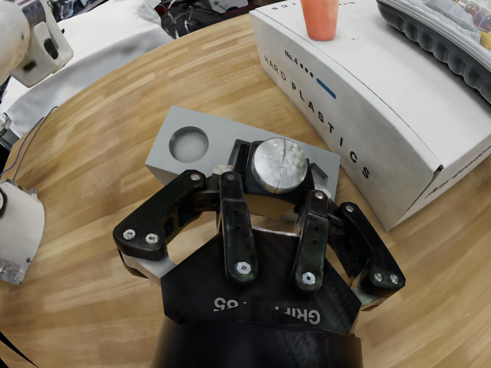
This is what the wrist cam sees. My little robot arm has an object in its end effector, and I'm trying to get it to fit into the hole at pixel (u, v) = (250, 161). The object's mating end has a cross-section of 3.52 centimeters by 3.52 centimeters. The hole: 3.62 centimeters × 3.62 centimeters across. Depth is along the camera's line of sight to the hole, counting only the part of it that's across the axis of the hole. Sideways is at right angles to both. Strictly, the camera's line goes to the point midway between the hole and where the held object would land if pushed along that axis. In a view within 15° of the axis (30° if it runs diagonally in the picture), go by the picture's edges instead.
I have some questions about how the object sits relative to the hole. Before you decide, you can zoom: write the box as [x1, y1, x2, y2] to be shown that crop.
[160, 100, 370, 310]
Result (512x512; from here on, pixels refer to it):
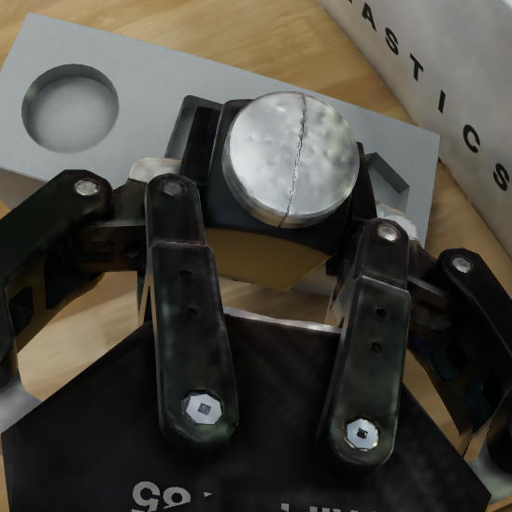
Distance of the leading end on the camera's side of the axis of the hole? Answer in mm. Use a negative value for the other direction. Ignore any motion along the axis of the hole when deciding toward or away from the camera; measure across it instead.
25.3
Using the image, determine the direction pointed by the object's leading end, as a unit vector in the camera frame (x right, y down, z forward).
[-0.09, 0.29, 0.95]
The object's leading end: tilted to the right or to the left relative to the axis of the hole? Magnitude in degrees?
1° right
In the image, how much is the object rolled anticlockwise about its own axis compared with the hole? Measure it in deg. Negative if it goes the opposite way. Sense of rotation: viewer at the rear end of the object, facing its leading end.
4
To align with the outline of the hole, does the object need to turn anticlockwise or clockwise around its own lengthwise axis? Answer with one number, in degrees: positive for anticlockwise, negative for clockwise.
-4
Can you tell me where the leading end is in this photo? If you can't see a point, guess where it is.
[246, 229]
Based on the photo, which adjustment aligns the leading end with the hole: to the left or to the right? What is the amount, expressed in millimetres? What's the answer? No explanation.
19.3 mm left
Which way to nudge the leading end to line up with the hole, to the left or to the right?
left
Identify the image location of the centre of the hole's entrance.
[219, 150]
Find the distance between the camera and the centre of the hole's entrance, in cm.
20.8 cm
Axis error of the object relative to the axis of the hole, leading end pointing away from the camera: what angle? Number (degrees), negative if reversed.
-1
